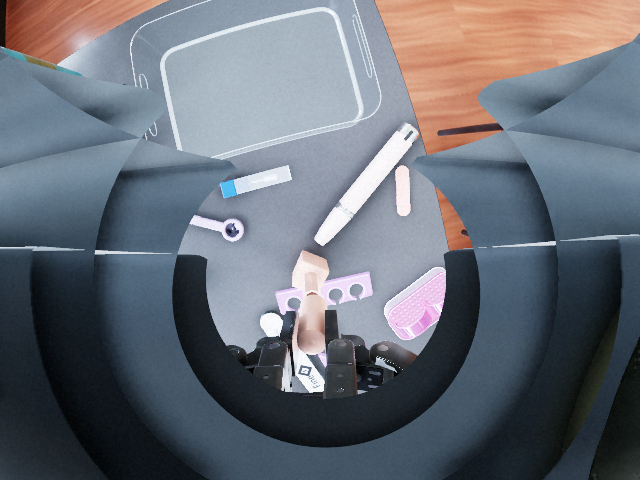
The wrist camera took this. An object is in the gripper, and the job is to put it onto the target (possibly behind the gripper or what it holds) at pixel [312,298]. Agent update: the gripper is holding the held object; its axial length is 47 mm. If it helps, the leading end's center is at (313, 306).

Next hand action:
Tilt the object's rear end 4 degrees right, pivoting on its leading end. Shift the object 4.3 mm away from the camera. Then guide it straight on.
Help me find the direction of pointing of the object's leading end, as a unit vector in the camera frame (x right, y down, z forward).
[0.01, -0.22, 0.97]
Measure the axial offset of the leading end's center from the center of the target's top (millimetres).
25.1 mm
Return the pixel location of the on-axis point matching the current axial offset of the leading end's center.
(313, 312)
